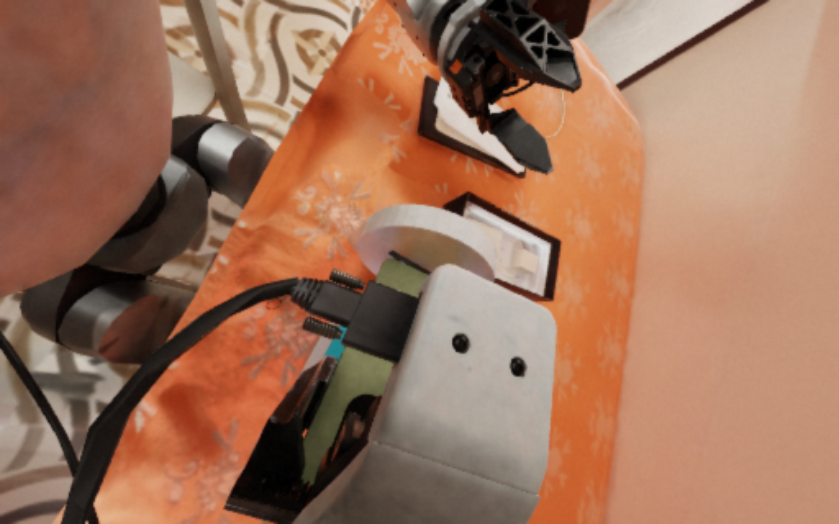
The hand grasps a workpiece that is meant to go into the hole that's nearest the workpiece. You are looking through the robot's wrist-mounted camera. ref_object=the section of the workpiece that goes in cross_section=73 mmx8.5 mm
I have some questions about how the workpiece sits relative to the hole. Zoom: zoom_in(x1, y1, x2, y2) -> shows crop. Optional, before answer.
zoom_in(330, 170, 500, 340)
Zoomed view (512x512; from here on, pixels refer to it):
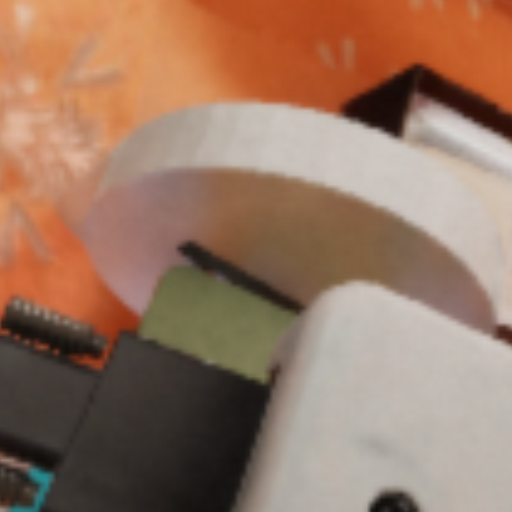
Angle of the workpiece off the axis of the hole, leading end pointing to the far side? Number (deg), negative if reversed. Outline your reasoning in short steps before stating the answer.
If it were straight, the workpiece would be seen about 64° from end-on
It's seen about 52° from end-on
Its tail end leans 64 - 52 = 12° to the near side, so its leading end points to the far side
Final answer: 12
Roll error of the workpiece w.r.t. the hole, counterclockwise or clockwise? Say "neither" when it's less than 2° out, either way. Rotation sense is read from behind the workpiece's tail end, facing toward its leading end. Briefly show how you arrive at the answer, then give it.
Across its leading end, its midline runs from [177, 266] to [374, 356]
Matched to the hole, that would run from [189, 251] to [358, 368]
So it's rolled about 15° counterclockwise
Final answer: counterclockwise
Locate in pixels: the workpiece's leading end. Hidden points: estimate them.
[278, 312]
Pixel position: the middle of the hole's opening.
[281, 301]
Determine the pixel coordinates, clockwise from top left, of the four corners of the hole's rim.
[173, 249], [188, 239], [380, 349], [362, 355]
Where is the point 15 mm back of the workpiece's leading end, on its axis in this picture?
[266, 351]
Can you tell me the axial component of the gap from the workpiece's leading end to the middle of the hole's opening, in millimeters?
5.7
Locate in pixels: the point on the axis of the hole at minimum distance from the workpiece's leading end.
[277, 317]
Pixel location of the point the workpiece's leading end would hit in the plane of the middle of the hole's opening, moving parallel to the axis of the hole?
[282, 296]
